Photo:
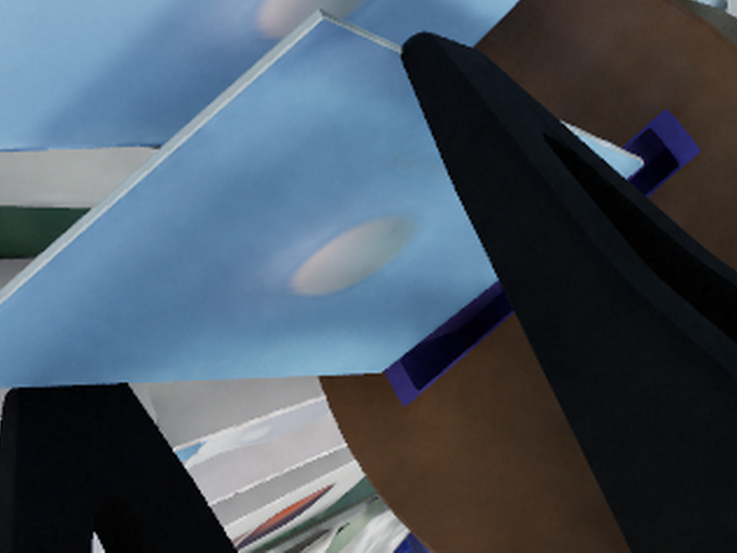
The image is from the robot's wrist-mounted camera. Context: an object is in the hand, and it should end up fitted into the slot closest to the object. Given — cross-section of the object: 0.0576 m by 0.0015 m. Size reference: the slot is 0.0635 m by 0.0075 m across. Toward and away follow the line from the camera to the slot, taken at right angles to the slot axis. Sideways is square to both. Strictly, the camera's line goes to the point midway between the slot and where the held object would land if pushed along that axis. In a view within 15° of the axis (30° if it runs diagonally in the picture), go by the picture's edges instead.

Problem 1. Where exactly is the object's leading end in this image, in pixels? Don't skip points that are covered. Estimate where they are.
(507, 268)
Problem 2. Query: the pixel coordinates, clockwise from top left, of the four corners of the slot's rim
(395, 353), (650, 126), (681, 164), (417, 392)
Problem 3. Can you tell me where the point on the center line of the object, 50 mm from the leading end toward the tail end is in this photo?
(327, 242)
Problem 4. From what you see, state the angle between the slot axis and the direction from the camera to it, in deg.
28 degrees
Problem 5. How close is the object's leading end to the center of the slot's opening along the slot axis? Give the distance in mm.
6.7 mm
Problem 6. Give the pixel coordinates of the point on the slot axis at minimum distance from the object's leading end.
(510, 269)
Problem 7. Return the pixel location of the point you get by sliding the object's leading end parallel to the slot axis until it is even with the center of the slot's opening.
(525, 262)
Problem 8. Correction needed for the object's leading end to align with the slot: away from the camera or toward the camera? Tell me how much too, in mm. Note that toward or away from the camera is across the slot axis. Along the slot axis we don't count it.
toward, 0.6 mm
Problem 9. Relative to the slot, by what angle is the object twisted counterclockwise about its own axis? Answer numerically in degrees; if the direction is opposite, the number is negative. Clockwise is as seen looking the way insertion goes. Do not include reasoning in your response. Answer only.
-1
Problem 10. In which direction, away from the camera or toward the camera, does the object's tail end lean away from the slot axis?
toward
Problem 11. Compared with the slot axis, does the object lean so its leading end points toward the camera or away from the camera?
away
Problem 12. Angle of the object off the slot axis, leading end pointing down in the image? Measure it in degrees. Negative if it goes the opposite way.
9
